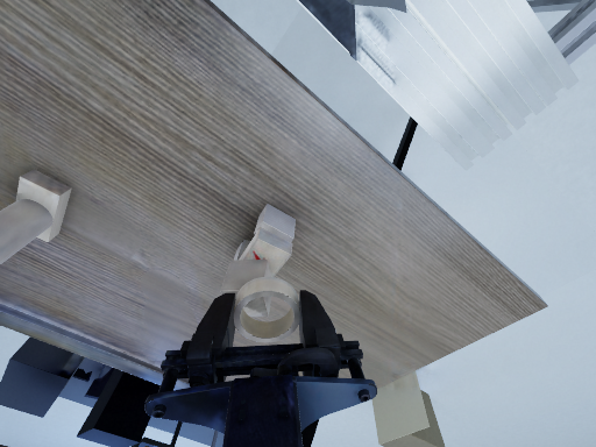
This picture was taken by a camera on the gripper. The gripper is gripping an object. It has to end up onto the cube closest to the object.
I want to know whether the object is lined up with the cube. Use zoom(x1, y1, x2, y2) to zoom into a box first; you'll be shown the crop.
zoom(180, 230, 350, 400)
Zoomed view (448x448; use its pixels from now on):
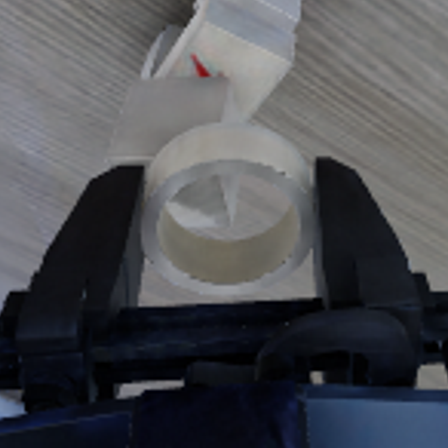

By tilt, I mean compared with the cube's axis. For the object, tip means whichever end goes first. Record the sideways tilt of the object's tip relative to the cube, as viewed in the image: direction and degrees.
Left, 5°

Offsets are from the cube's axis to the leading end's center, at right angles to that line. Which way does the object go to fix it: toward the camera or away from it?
Away from the camera, 13 mm.

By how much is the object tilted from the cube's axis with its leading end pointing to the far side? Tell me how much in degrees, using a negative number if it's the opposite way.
12

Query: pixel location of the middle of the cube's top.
(170, 195)

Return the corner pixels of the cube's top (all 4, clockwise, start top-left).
(103, 159), (216, 156), (233, 229), (128, 231)

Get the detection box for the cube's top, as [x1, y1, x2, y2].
[103, 156, 233, 231]

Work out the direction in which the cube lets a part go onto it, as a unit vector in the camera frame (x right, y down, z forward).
[0.04, -0.56, 0.83]

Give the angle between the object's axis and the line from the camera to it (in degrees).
38°

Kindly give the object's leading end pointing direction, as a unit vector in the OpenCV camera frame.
[-0.09, -0.39, 0.91]

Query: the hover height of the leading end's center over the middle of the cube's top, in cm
0.5 cm

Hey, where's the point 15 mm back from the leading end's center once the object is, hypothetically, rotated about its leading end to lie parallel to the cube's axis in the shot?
(220, 239)

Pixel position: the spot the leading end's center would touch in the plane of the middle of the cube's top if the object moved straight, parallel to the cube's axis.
(231, 174)
